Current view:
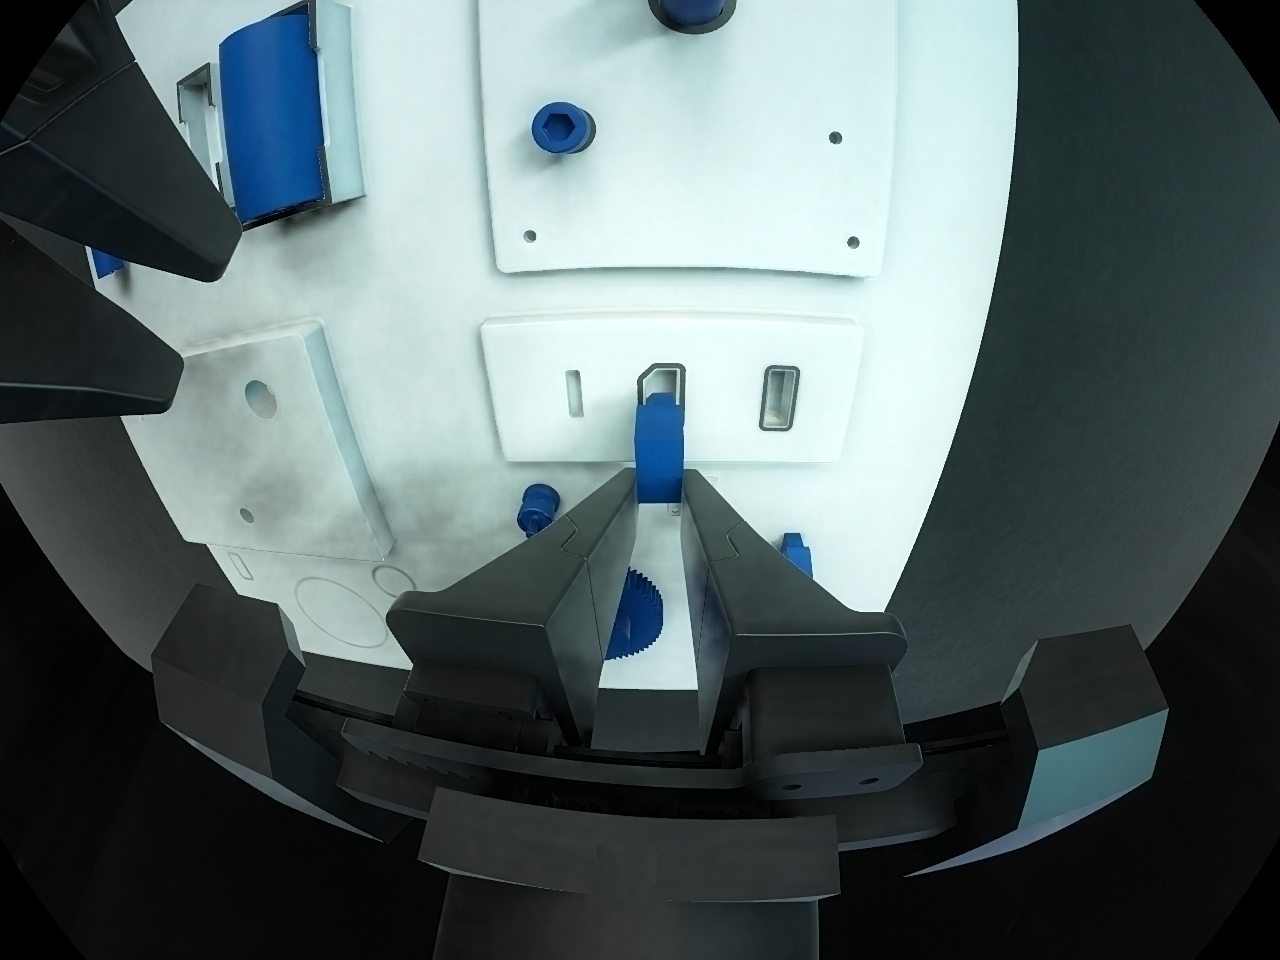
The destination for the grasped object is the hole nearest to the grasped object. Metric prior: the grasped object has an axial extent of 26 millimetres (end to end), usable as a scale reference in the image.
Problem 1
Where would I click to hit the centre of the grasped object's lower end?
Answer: [660, 416]

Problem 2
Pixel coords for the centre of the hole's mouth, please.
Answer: [661, 397]

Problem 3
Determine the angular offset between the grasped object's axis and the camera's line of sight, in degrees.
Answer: 33

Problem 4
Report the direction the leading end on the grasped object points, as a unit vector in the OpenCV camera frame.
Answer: [0.03, -0.65, 0.76]

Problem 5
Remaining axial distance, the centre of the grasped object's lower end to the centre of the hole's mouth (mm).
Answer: 8.8 mm

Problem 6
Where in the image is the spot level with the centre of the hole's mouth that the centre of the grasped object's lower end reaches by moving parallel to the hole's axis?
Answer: [660, 403]

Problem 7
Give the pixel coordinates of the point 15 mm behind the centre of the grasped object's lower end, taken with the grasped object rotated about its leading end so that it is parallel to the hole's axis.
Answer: [659, 443]

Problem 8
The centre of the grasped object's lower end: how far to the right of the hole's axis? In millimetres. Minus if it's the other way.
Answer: -0.3

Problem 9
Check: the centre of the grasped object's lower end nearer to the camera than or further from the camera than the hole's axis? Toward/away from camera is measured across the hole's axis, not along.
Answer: Further

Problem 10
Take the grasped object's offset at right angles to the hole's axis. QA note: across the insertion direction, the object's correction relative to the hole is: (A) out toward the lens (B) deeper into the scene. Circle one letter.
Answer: A

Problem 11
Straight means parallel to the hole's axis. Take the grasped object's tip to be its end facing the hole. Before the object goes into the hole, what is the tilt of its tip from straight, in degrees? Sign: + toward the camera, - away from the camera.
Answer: +4°

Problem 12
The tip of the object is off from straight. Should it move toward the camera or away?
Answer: away

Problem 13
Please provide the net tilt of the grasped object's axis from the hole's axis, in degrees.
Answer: 4
